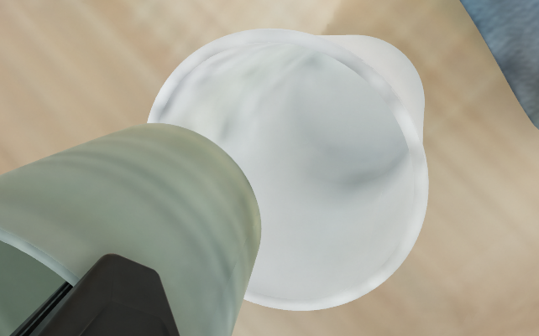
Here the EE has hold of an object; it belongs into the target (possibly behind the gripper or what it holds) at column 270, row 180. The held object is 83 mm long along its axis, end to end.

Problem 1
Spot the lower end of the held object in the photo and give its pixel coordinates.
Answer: (173, 210)
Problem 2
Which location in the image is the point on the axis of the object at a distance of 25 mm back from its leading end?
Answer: (132, 251)
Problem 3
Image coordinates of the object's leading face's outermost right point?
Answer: (262, 225)
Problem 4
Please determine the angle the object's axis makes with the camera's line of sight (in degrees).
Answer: 36°
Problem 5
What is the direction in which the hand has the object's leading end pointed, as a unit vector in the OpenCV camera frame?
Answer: [0.42, -0.43, 0.80]
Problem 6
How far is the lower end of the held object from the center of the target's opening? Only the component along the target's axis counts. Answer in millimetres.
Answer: 24 mm
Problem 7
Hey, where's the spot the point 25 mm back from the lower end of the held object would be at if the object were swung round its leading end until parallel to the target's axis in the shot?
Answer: (128, 244)
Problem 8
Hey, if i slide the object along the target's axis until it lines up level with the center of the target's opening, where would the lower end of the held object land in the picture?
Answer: (209, 182)
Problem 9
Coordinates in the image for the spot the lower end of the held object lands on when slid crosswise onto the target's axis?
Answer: (239, 208)
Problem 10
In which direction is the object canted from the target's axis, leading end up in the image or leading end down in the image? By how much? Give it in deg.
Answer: up, 4°
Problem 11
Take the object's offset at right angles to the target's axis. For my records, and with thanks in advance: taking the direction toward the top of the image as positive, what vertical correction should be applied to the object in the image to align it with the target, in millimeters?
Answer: +4 mm
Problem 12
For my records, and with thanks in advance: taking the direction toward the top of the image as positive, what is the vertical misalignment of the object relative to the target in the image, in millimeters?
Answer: -4 mm
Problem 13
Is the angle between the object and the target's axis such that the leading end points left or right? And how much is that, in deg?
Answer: left, 3°
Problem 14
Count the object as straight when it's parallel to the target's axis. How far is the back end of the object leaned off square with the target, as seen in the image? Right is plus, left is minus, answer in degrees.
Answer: 3°
